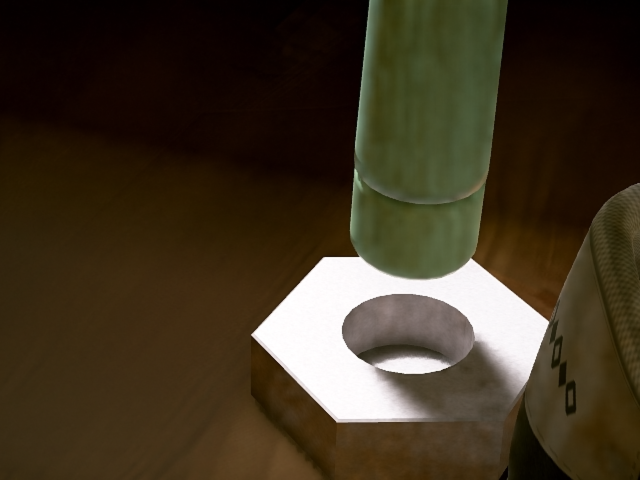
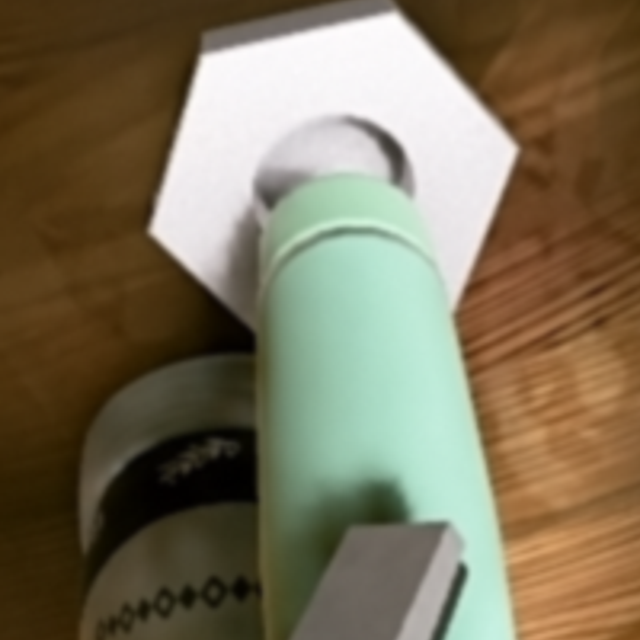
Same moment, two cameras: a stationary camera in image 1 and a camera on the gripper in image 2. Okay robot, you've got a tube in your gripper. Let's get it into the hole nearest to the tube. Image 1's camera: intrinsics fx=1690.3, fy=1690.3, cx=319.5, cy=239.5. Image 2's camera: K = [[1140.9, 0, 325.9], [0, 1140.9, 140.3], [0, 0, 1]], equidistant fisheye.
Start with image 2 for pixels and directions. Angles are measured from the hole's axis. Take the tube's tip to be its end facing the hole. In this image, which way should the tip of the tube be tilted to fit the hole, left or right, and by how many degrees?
Left, 3 degrees

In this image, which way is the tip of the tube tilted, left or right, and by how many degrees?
Right, 3 degrees

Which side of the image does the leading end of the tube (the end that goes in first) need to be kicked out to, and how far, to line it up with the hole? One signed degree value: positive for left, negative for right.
3°

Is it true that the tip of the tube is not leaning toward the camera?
No

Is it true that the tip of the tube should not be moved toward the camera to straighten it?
Yes
